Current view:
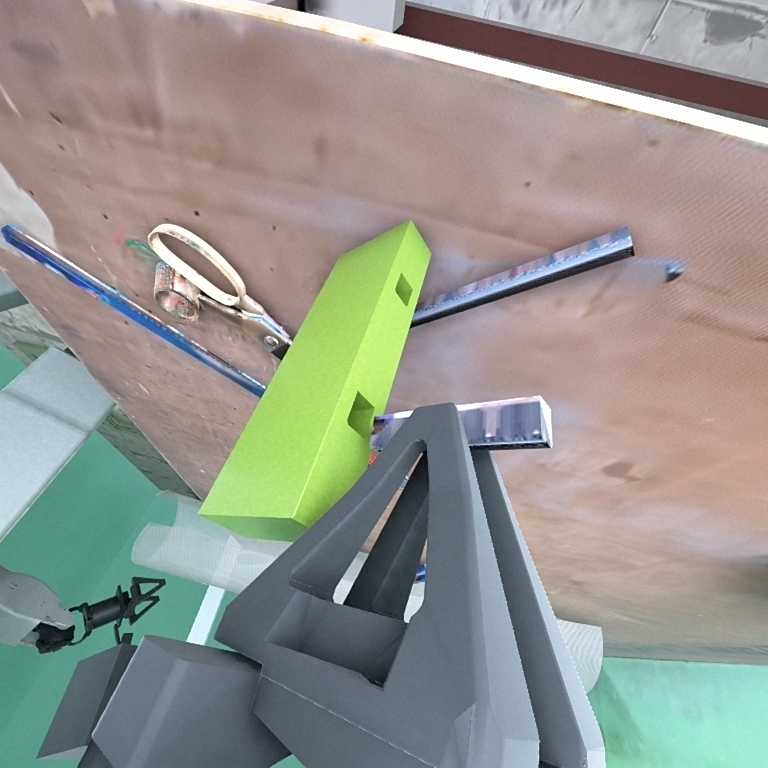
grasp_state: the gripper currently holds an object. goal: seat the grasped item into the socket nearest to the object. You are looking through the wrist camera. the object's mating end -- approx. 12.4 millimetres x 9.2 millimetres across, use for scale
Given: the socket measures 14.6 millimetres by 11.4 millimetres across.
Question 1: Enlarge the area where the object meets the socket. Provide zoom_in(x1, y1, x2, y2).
zoom_in(320, 320, 510, 510)
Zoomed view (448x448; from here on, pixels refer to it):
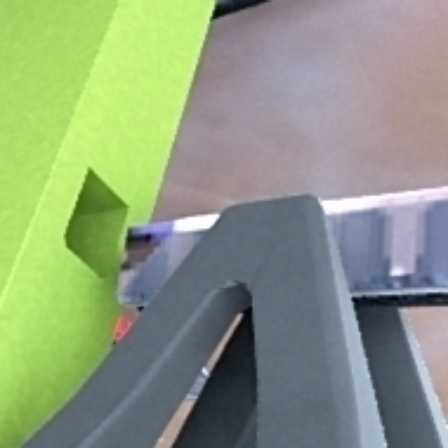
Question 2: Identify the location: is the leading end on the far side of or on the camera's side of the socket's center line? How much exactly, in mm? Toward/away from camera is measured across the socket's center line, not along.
0.7 mm to the camera's side
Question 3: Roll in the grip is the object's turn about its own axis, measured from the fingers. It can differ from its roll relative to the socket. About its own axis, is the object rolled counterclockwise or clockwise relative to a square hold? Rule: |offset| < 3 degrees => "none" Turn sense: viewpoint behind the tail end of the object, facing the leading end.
Counterclockwise
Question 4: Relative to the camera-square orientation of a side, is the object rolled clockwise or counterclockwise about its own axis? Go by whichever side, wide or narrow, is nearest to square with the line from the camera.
Clockwise
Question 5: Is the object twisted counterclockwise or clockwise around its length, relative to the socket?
Counterclockwise
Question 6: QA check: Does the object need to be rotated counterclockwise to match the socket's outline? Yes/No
No
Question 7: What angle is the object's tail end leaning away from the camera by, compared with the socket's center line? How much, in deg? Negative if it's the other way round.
-1
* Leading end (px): (140, 273)
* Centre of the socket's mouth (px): (97, 223)
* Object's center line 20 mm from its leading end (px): (253, 261)
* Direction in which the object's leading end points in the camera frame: [-0.78, 0.17, 0.60]
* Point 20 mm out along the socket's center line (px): (201, 205)
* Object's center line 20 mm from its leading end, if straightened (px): (254, 258)
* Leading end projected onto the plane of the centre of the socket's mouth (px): (102, 278)
